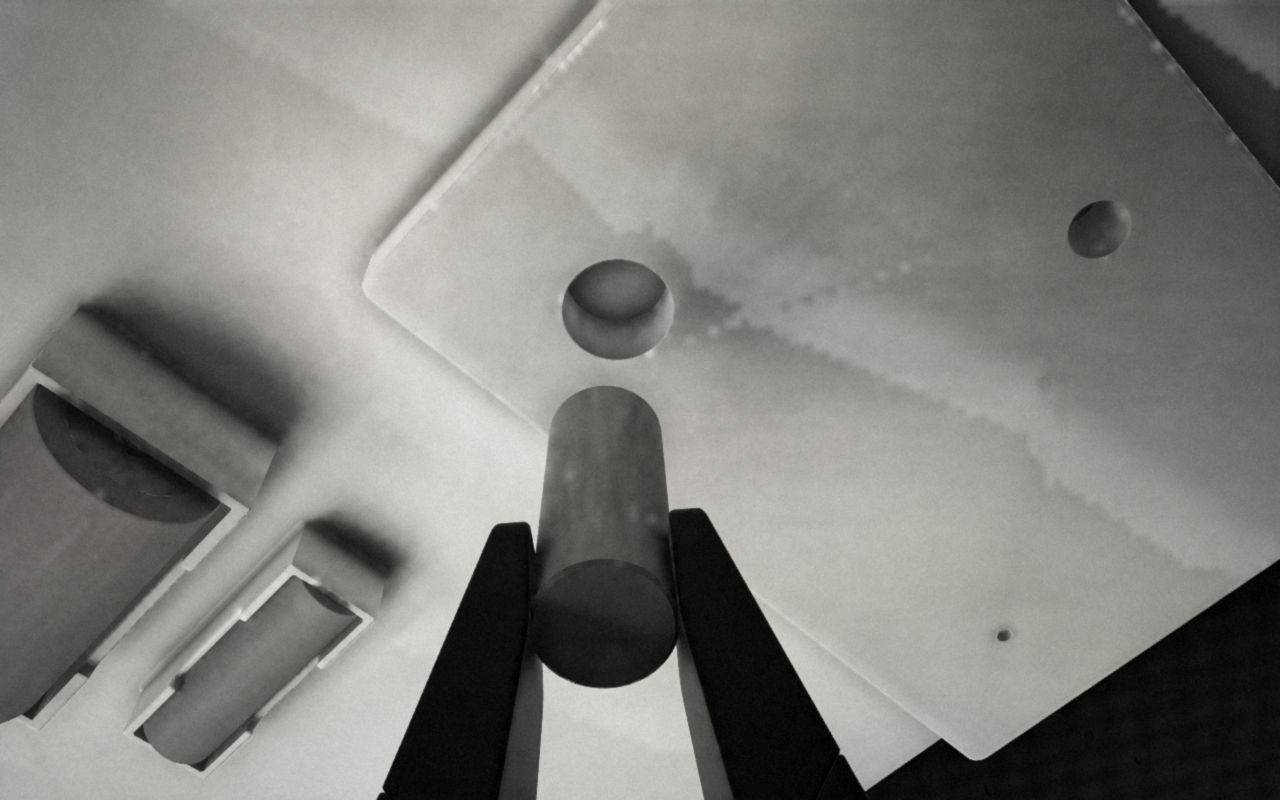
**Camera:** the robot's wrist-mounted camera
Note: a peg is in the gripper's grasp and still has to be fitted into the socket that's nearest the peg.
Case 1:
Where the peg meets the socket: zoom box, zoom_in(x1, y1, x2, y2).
zoom_in(240, 20, 1020, 800)
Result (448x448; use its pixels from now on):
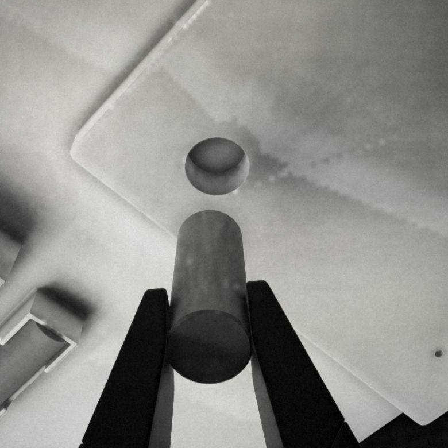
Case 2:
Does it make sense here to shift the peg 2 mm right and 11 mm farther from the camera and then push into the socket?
No. That move goes the wrong way. Swing the peg's back end 7.6° farther from the camera, pivoting on its leading end. Move the peg 2 mm right and 11 mm closer to the camera. Then guide it straight in.
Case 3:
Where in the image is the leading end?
[209, 239]
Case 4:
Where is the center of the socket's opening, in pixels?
[217, 167]
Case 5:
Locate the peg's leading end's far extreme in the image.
[210, 268]
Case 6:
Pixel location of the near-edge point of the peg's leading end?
[209, 209]
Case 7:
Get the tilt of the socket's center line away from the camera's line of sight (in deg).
25.8°
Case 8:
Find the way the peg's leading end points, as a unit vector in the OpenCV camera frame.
[-0.02, -0.38, 0.92]
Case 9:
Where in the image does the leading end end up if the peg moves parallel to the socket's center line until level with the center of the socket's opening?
[209, 202]
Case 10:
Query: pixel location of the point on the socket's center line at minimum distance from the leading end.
[218, 201]
